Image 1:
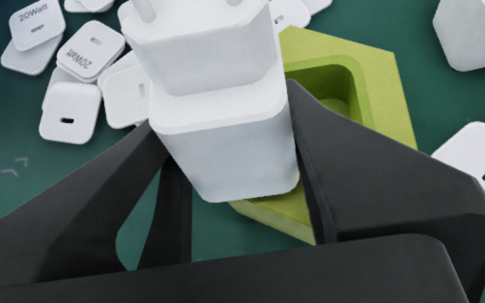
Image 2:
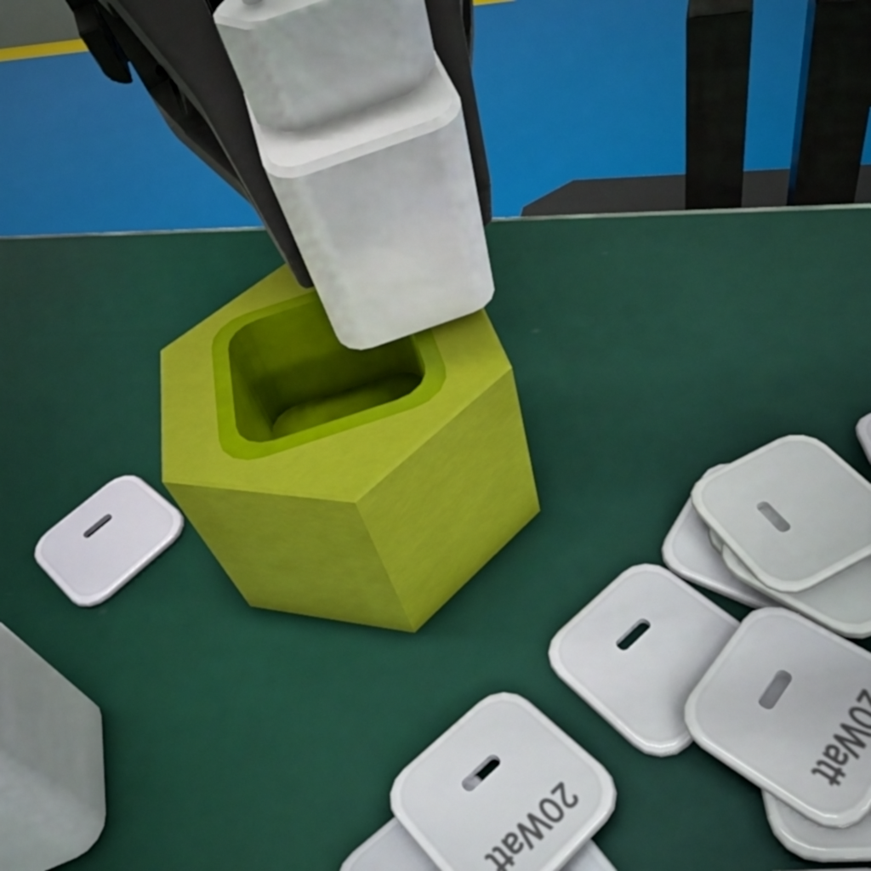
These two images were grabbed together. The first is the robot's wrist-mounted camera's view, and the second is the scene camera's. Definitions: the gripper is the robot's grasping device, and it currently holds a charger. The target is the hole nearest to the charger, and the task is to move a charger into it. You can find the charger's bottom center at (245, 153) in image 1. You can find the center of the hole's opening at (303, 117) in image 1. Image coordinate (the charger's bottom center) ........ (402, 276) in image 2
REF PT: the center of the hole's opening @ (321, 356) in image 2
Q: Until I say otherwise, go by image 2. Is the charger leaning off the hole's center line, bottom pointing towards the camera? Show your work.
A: Bottom at (402, 276)
50 mm back along its center line: (335, 56)
If it were straight, that would be at (331, 34)
The difference has a component of 18.2 px towards the camera
At about 2.43 px/mm, that's 18.2 / 2.43 = 7.5 mm
Its rear end leans asin(7.5 / 50) = 9° that way, so its bottom points away from the camera
Final answer: No
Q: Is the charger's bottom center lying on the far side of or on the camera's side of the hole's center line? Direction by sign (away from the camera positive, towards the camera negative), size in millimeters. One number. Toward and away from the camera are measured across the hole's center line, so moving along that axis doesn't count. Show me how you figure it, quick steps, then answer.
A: Image 2: bottom at (402, 276), hole at (321, 356)
Image 1: bottom at (245, 153), hole at (303, 117)
Let g be the gap along the axis, d the offset away from image 2's camera, and s the offset to the right in image 2
s ≈ 21.0 mm
In image 2 it looks 9.0 mm out along the axis: 0.78 g + 0.62 d - 0.05 s = 9.0
In image 1 it looks -9.3 mm out along the axis: 0.41 g - 0.91 d - 0.05 s = -9.3
Solving: g = 4.2 mm, d = 10.9 mm
Final answer: 10.9
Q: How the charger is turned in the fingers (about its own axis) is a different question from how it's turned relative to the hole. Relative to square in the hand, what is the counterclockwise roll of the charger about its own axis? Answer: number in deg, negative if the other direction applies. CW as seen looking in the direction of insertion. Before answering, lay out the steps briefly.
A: Across its bottom, its midline runs from (327, 302) to (477, 250)
Square in the fingers, that would run from (327, 303) to (476, 250)
So it's rolled about 1° clockwise
Final answer: -1
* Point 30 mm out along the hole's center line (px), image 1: (298, 73)
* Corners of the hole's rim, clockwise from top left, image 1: (245, 78), (350, 60), (370, 161), (254, 177)
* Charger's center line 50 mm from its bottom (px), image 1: (207, 50)
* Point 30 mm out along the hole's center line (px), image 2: (269, 232)
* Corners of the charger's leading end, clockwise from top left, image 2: (312, 251), (454, 202), (502, 304), (344, 359)
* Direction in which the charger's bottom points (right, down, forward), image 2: [0.18, 0.55, 0.82]
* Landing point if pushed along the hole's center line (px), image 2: (407, 292)
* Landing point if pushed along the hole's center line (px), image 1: (247, 157)
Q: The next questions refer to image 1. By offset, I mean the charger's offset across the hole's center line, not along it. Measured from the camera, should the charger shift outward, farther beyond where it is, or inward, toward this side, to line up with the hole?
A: Outward
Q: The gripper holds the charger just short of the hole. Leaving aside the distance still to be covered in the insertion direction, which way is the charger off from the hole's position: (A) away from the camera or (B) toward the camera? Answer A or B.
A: B
